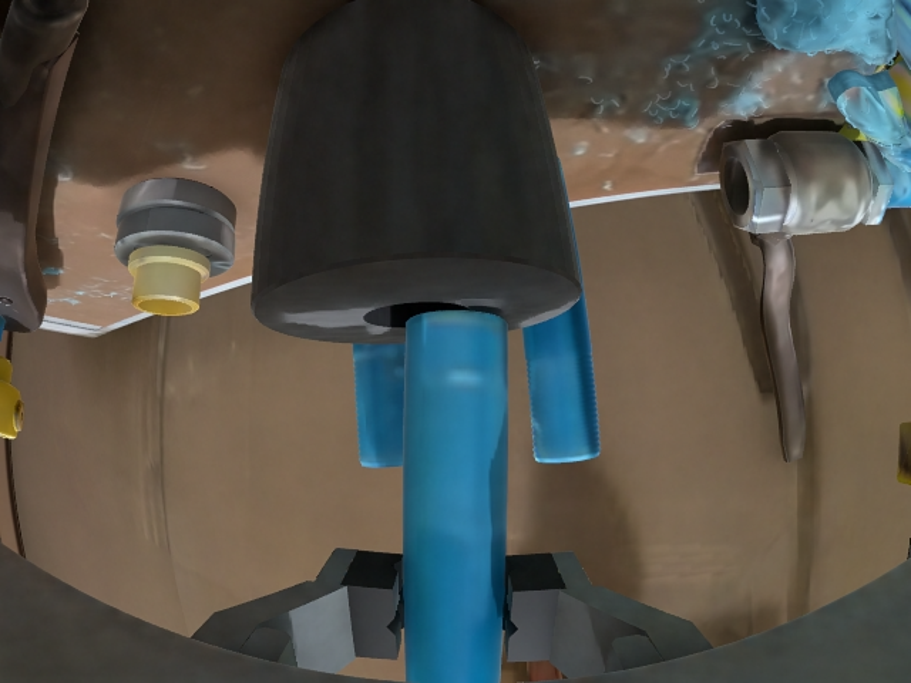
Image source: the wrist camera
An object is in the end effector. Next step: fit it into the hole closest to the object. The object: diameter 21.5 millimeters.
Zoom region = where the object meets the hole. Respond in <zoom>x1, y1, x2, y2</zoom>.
<zoom>90, 153, 620, 683</zoom>
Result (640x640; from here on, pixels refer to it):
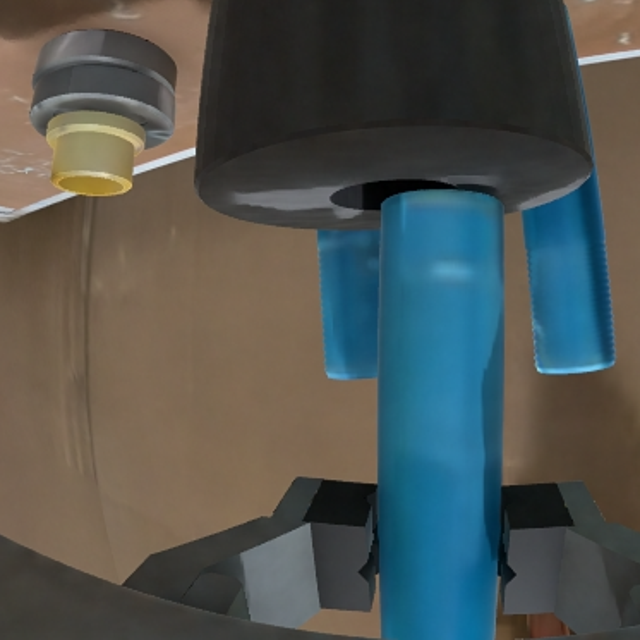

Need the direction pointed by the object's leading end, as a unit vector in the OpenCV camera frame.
[0.01, -0.98, 0.19]

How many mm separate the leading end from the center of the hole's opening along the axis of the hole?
1.4 mm

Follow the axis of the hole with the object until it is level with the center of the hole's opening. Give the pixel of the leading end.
(442, 196)

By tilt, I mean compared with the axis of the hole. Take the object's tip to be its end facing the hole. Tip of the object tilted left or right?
Right

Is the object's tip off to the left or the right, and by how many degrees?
The right, 5°

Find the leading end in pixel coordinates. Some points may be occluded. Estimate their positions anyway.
(442, 204)

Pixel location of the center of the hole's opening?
(394, 196)

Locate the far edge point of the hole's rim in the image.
(398, 209)

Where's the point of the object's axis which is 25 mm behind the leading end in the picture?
(441, 348)
